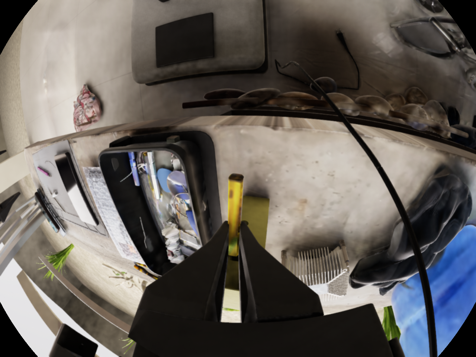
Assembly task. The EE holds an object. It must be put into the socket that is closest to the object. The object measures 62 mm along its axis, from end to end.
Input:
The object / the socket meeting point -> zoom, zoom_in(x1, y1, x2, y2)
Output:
zoom_in(190, 200, 290, 300)
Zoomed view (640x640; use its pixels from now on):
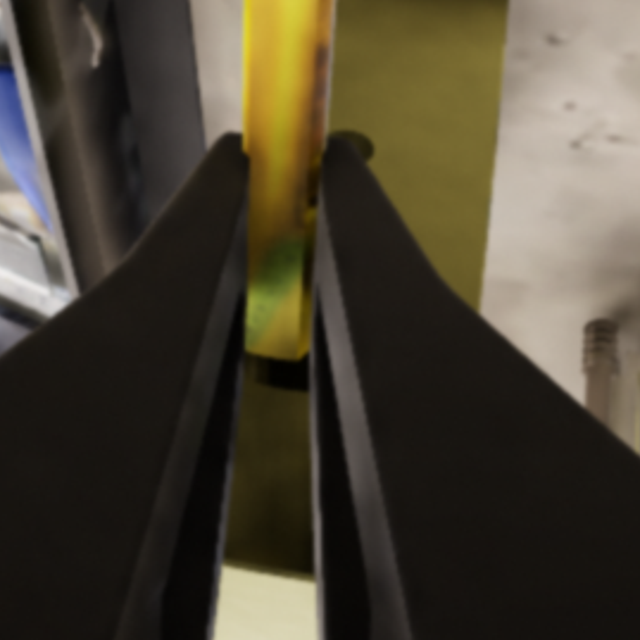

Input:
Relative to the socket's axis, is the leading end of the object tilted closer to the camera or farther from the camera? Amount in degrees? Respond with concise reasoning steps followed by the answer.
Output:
If it were straight, the object would be seen about 39° from end-on
It's seen about 38° from end-on
Its back end leans 39 - 38 = 1° closer to the camera, so its leading end points farther from the camera
So: Farther, 1°

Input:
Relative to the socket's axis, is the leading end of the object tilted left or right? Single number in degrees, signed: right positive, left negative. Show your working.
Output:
Leading end at (277, 340)
30 mm back along its center line: (284, 144)
If it were straight, that would be at (282, 140)
The difference has a component of 2.7 px right
At about 10.68 px/mm, that's 2.7 / 10.68 = 0.3 mm
Its back end leans asin(0.3 / 30) = 1° that way, so its leading end points left
So: -1

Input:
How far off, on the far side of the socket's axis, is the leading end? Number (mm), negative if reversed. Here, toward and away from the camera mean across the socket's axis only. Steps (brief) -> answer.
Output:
Leading end at (277, 340), socket at (290, 363)
Gap along the axis ≈ 2.0 mm
Pushed straight in, it lands at (276, 351)
Its miss has a component of 11.2 px farther from the camera
Scale that way ≈ 6.9 px/mm
Offset = 11.2 / 6.9 = 1.6 mm
So: 1.6
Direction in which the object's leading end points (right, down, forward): [-0.04, 0.87, 0.48]
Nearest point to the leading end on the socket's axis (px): (291, 352)
